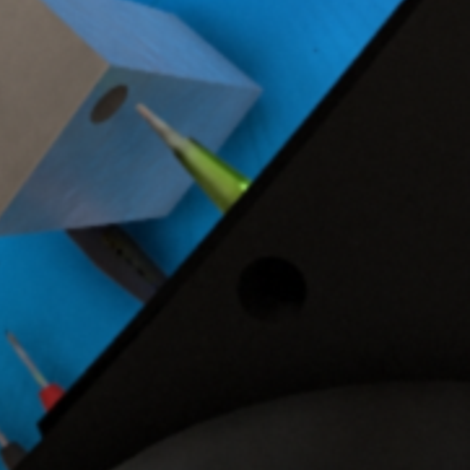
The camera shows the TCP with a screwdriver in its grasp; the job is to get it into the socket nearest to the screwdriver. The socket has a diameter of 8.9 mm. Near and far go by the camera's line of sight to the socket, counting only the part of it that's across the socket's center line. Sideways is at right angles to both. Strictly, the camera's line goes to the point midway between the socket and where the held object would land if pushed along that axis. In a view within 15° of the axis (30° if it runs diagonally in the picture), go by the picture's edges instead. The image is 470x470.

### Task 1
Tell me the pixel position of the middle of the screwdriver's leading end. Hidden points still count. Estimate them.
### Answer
(137, 105)
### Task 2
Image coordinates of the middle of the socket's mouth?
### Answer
(109, 104)
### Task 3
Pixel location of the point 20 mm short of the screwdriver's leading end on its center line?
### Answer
(219, 181)
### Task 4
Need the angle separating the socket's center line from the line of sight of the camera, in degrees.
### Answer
66°
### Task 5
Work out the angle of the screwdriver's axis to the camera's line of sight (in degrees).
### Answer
68°
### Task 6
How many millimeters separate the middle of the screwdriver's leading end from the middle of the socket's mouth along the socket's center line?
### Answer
3.0 mm
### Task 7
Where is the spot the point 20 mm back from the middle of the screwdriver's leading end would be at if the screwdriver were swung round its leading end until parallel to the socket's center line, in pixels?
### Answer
(220, 180)
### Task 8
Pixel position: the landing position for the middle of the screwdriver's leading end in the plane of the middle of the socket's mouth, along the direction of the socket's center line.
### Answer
(126, 95)
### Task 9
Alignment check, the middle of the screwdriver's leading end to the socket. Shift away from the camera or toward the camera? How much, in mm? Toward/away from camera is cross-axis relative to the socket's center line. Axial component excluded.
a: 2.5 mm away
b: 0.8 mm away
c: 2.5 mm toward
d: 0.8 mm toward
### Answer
c
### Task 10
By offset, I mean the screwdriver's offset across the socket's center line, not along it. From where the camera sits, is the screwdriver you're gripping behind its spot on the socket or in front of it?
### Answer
Behind
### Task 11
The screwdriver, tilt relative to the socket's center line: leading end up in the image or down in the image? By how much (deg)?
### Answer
up, 1°
